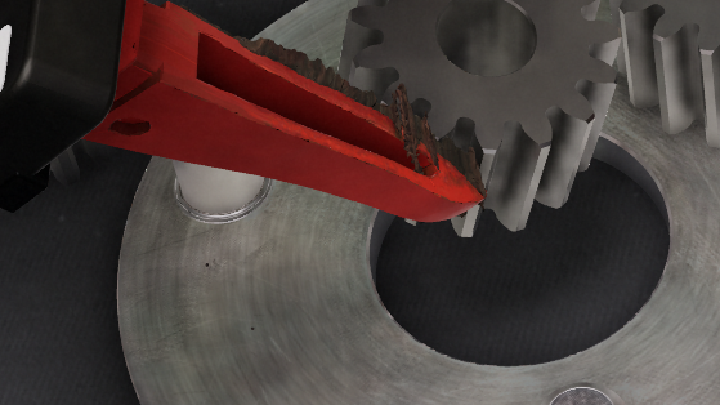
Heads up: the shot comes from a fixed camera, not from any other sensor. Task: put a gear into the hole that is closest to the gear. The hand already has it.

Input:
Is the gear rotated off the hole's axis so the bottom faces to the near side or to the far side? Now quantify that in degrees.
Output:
Far side, 8°
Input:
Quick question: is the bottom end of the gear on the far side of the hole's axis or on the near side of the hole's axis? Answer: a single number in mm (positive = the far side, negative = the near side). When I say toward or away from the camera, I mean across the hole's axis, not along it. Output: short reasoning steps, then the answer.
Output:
Bottom at (462, 125), hole at (518, 238)
Gap along the axis ≈ 29.4 mm
Pushed straight in, it lands at (483, 234)
Its miss has a component of 10.4 px to the far side
Scale that way ≈ 4.77 px/mm
Offset = 10.4 / 4.77 = 2.2 mm
Answer: 2.2
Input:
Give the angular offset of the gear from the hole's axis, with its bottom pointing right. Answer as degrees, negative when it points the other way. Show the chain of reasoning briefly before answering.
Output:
Bottom at (462, 125)
20 mm back along its center line: (480, 54)
If it were straight, that would be at (446, 44)
The difference has a component of 32.4 px right
At about 6.5 px/mm, that's 32.4 / 6.5 = 5.0 mm
Its tail end leans asin(5.0 / 20) = 14° that way, so its bottom points left
Answer: -14
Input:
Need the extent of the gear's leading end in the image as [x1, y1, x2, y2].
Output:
[332, 17, 591, 238]
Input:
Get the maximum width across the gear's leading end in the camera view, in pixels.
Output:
263 px
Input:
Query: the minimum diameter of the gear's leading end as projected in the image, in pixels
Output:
218 px
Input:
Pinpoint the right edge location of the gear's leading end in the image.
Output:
(590, 117)
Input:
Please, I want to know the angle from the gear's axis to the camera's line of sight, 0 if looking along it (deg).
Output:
34°
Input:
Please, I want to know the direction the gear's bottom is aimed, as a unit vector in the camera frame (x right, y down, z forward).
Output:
[-0.12, 0.53, 0.84]
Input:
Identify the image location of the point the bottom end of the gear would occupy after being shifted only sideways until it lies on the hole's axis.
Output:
(498, 128)
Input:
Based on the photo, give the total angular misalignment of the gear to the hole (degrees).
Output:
16°
